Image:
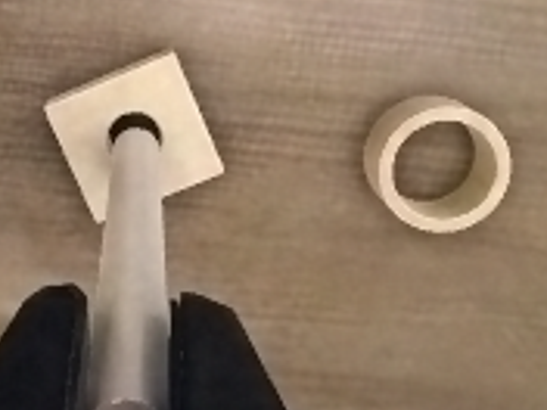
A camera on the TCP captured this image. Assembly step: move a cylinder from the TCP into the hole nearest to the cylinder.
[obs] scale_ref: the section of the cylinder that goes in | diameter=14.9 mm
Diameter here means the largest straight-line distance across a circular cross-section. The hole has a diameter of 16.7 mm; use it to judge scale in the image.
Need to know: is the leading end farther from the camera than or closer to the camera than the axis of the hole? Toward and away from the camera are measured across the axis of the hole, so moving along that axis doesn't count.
farther
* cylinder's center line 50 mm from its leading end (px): [136, 226]
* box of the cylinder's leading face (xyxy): [113, 128, 159, 171]
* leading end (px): [136, 149]
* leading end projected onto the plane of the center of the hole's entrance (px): [136, 149]

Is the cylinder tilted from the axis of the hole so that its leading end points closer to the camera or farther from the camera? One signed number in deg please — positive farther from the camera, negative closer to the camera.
-4

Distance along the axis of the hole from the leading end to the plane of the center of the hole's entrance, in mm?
Hard to tell from this far: about 0 to 17 mm. A closer look would help.
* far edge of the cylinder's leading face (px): [136, 171]
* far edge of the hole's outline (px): [135, 164]
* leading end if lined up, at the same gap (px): [134, 139]
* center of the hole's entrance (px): [134, 138]
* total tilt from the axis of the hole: 4°
